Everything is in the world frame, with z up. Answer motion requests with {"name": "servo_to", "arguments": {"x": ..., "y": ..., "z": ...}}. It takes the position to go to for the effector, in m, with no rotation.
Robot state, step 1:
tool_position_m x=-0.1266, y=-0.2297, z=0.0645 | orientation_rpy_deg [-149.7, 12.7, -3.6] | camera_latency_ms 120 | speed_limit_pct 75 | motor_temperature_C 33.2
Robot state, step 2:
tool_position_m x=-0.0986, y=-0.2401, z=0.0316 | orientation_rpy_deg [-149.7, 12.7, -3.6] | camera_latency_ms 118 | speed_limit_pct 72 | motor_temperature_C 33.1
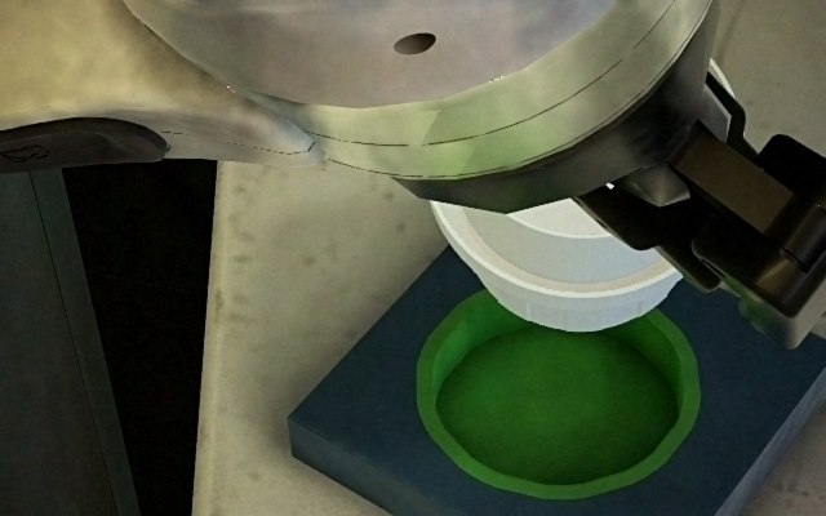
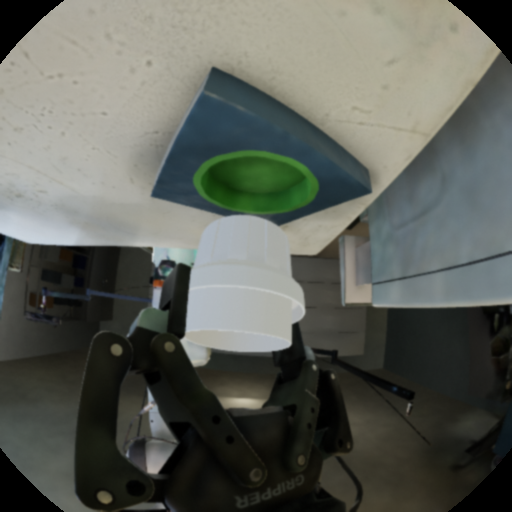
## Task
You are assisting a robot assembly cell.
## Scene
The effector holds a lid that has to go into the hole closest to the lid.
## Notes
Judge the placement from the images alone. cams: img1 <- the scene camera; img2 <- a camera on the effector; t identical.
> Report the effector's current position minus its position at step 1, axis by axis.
x=0.0280, y=-0.0104, z=-0.0329
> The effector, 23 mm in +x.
{"name": "servo_to", "arguments": {"x": -0.0756, "y": -0.2401, "z": 0.0316}}
